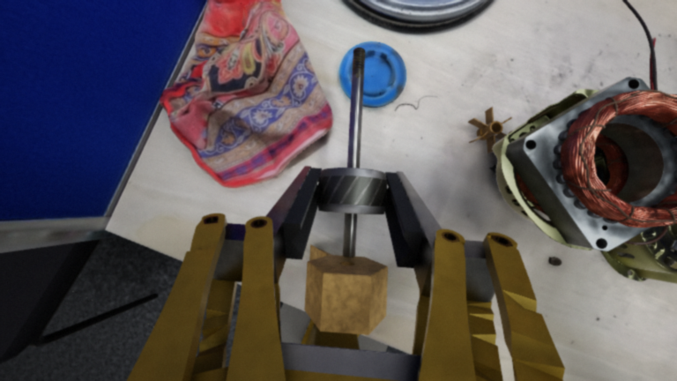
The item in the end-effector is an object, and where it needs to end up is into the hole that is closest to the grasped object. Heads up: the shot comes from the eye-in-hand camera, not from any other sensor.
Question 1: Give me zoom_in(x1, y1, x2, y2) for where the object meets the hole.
zoom_in(290, 190, 390, 290)
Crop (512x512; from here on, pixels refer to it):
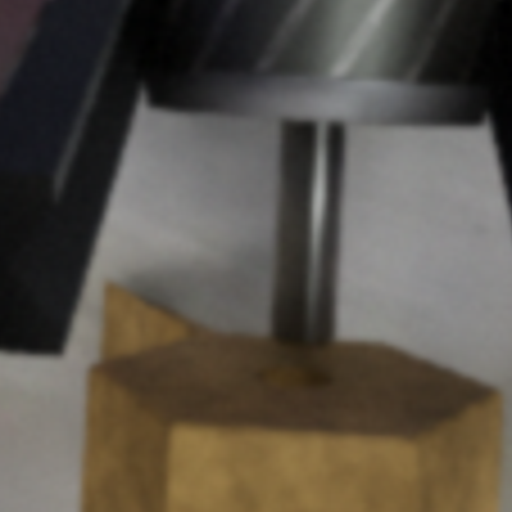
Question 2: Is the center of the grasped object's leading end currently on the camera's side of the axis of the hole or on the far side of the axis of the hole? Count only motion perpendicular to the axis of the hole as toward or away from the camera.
Far side
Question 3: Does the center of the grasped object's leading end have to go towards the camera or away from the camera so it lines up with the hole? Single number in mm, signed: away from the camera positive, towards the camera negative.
-6.4
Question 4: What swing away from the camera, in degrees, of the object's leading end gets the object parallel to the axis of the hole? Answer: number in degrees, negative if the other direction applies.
0
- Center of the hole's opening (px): (294,376)
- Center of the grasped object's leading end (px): (302,340)
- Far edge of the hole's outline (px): (294,367)
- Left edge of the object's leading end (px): (269,338)
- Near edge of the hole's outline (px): (293,386)
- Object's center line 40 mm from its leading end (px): (318,25)
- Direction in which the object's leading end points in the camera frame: [-0.05, 1.00, -0.06]
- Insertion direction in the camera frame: [-0.05, 1.00, -0.06]
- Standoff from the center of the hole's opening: 2.9 mm
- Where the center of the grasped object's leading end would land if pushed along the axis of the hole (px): (301,364)
